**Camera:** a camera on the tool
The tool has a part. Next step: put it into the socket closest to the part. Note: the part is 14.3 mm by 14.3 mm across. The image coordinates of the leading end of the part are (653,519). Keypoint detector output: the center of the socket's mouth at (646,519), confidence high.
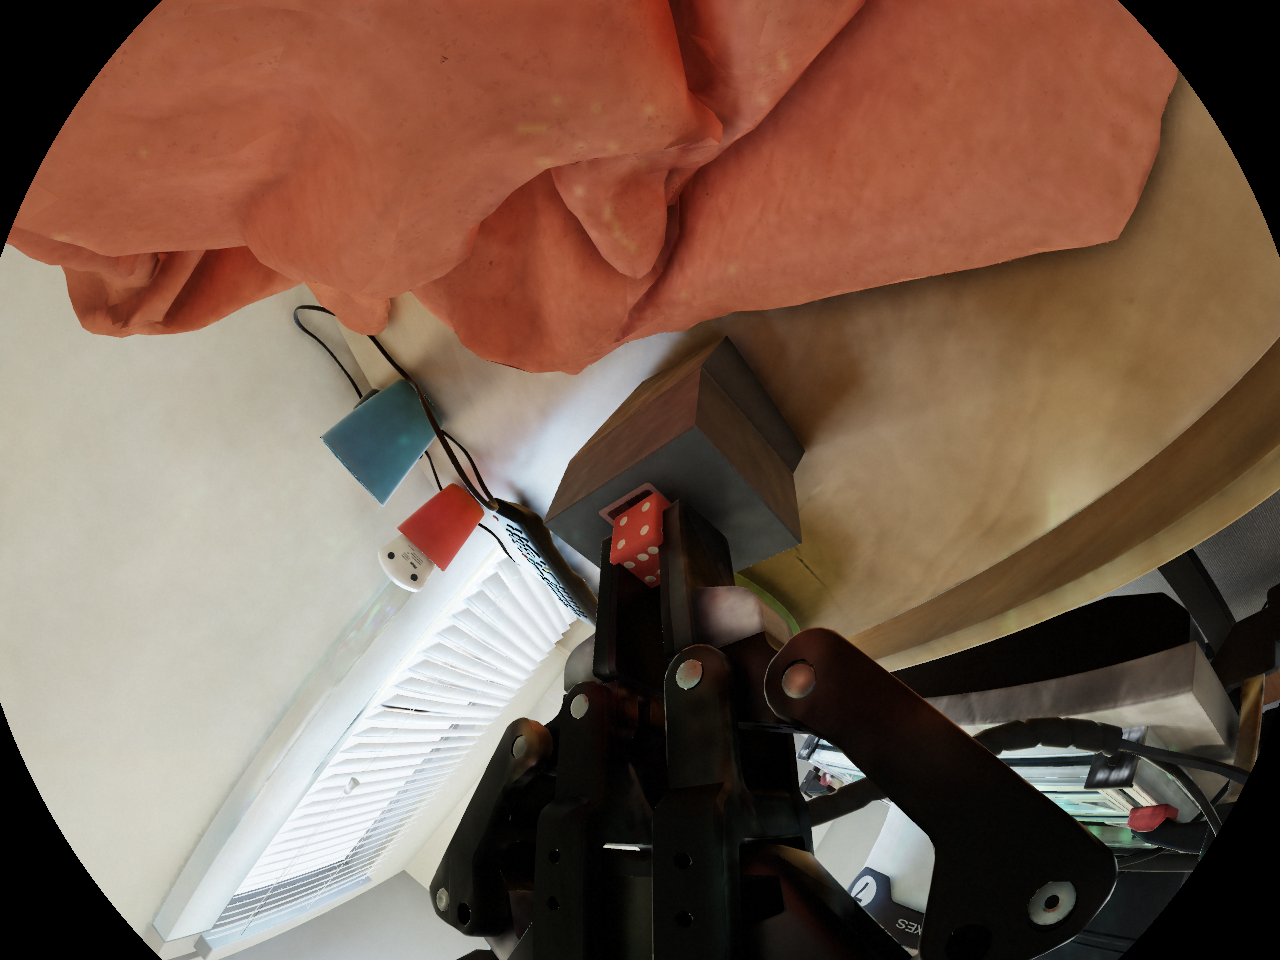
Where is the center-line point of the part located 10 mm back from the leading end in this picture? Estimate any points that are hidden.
(652,550)

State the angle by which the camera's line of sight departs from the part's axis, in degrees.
46 deg

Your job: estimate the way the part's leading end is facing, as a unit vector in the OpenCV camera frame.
[0.05, -0.66, 0.75]

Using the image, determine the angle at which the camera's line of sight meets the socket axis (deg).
46 deg

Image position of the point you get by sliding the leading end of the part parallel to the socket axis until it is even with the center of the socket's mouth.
(655,512)

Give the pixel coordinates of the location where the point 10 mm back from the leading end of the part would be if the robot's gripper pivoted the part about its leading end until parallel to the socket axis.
(648,550)

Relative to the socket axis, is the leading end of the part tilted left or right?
left

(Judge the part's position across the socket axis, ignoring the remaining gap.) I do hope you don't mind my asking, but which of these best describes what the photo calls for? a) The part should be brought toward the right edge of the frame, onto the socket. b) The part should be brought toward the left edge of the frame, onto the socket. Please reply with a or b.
b

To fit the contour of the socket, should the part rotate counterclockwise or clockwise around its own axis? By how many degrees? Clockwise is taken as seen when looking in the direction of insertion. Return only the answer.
0 deg

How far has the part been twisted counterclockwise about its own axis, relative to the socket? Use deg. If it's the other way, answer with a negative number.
0

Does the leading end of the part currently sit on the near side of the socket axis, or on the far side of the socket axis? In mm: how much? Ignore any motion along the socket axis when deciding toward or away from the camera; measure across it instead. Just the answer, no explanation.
near side, 3 mm

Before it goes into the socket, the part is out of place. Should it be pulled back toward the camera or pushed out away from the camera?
Pushed out

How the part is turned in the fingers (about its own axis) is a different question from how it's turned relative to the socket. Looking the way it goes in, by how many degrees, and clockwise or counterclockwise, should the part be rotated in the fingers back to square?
It should be rotated 4° clockwise back to square.

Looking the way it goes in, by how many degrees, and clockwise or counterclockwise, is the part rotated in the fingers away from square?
It's rotated 4° counterclockwise away from square.
